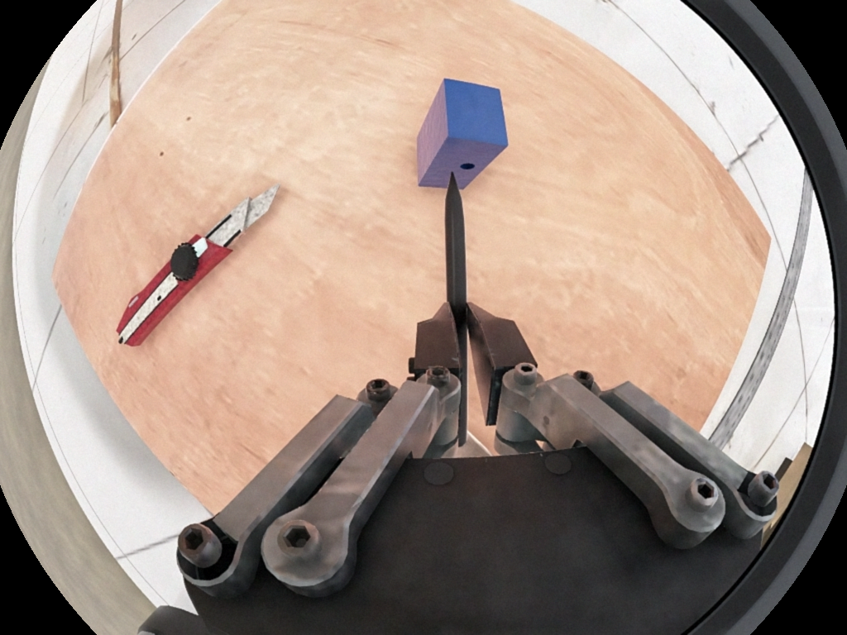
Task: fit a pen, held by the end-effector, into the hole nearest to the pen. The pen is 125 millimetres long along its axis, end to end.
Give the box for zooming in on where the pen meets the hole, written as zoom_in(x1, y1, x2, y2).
zoom_in(360, 100, 480, 220)
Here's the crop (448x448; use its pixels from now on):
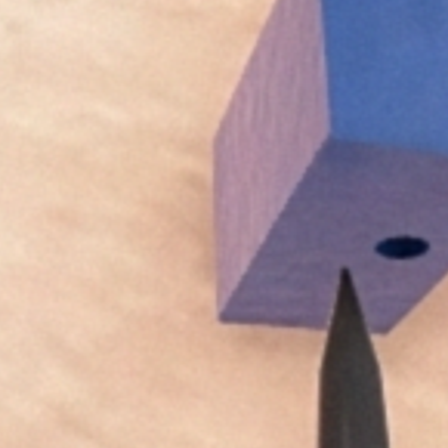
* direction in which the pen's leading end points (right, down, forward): [-0.02, -1.00, -0.03]
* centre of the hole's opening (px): (402, 247)
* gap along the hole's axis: 7.5 mm
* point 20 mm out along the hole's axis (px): (411, 386)
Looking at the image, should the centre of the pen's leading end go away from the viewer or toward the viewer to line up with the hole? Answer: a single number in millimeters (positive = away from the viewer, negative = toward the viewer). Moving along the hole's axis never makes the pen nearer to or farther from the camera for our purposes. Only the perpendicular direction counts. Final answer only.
10.3
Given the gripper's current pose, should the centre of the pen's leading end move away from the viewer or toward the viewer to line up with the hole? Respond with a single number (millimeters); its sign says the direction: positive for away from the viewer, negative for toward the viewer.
10.3
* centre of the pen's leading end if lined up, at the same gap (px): (406, 298)
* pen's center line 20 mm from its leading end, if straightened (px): (353, 420)
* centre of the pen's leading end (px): (345, 268)
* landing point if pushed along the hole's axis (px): (341, 216)
